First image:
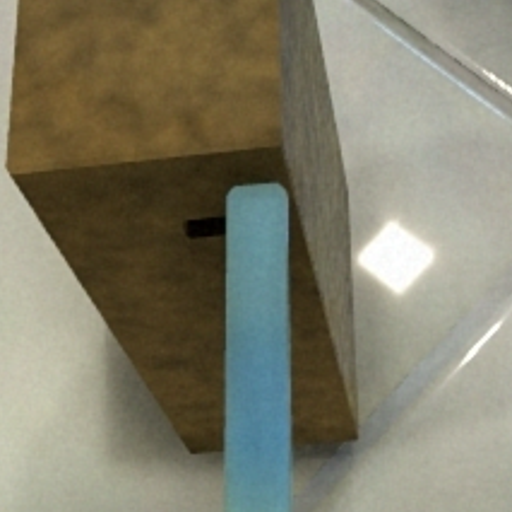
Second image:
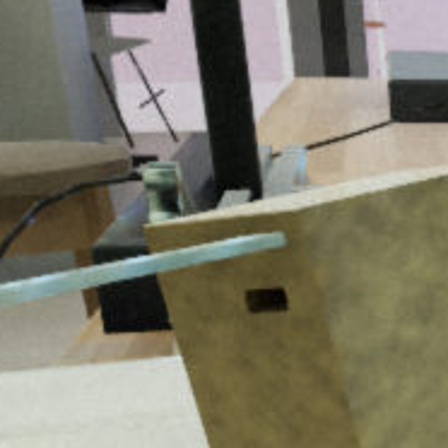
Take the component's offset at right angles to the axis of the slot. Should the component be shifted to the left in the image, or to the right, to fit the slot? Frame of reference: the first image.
It should be shifted to the left.
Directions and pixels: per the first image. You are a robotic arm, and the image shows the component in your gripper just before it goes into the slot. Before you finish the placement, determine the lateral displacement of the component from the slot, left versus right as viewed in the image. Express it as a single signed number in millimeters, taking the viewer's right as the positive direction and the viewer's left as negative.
+3.4 mm
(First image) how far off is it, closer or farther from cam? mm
closer, 7.4 mm
